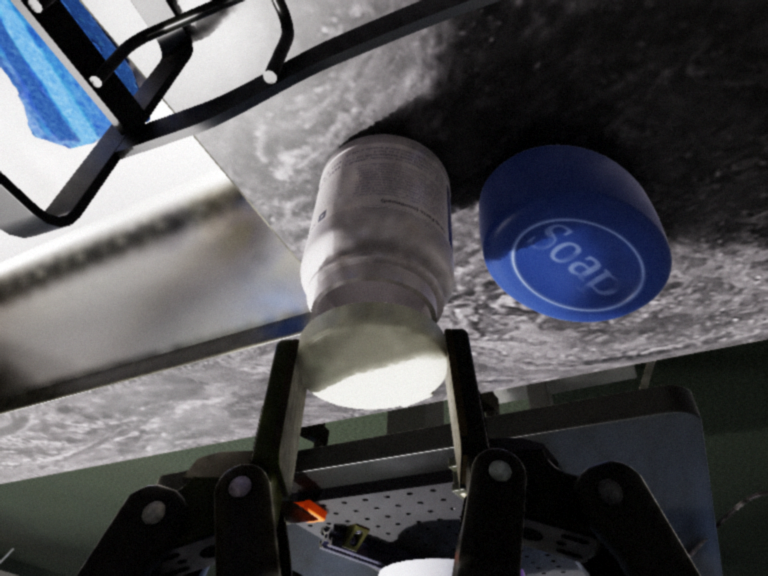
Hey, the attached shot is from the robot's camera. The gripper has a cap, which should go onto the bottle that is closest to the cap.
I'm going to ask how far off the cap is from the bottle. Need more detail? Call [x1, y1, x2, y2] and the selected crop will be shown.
[210, 230, 440, 460]
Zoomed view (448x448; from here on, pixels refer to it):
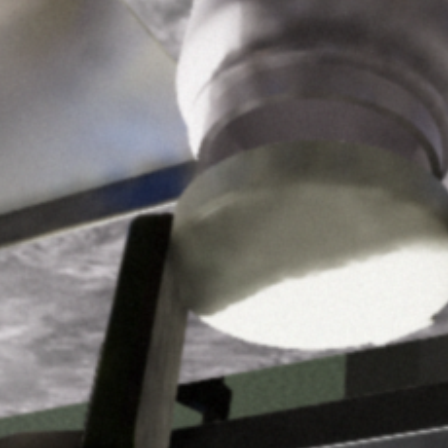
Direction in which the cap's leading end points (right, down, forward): [-0.02, -0.74, 0.68]
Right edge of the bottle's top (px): [441, 187]
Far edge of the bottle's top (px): [312, 245]
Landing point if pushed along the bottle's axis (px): [319, 193]
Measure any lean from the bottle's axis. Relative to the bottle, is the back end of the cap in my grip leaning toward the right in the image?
Yes
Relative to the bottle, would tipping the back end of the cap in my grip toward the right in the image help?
No
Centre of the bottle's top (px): [318, 175]
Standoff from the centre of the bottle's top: 7.4 mm
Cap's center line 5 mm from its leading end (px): [316, 261]
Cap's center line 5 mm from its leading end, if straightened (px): [313, 261]
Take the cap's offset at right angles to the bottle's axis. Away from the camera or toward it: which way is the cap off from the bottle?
away
